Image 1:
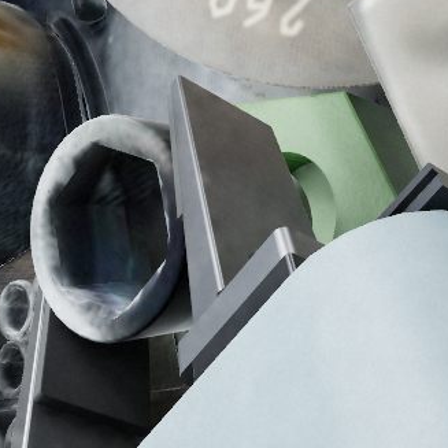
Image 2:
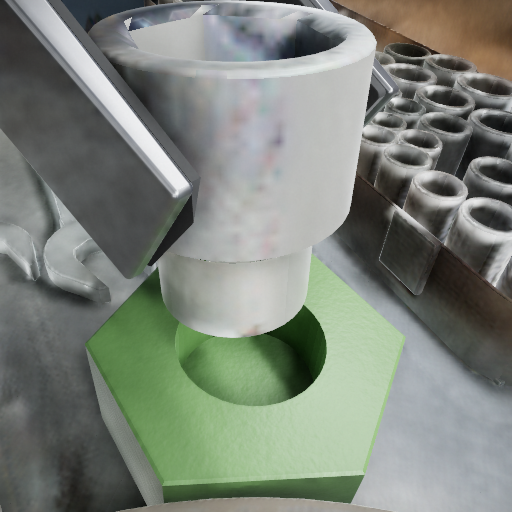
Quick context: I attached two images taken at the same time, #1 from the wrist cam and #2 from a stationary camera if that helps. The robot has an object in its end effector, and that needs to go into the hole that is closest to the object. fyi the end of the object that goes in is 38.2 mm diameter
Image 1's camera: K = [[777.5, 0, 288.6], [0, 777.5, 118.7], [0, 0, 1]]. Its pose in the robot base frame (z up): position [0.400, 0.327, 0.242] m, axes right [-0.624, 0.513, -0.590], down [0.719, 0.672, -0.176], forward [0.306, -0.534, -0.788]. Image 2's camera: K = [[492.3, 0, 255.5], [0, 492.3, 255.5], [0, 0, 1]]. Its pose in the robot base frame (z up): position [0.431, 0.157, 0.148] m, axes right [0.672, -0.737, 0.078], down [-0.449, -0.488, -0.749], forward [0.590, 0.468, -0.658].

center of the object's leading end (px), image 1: (260, 225)
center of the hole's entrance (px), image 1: (280, 217)
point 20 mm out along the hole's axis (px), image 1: (241, 212)
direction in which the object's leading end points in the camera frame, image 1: [0.55, 0.11, 0.83]
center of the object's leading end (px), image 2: (234, 286)
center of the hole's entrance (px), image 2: (251, 338)
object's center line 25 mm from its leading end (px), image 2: (234, 206)
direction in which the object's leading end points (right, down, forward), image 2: [-0.02, 0.79, 0.61]
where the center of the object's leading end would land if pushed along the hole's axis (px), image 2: (231, 328)
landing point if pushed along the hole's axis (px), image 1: (293, 229)
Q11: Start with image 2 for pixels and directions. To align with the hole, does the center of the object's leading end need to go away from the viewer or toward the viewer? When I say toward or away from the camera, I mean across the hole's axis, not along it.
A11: toward
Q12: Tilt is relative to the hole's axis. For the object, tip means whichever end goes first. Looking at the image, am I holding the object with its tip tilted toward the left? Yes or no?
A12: No
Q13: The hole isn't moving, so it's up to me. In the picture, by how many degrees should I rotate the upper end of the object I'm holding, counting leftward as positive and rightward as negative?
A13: -4°
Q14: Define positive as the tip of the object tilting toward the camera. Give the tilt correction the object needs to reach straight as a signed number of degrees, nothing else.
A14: -4
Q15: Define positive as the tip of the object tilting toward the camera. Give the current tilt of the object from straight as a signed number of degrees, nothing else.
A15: 4
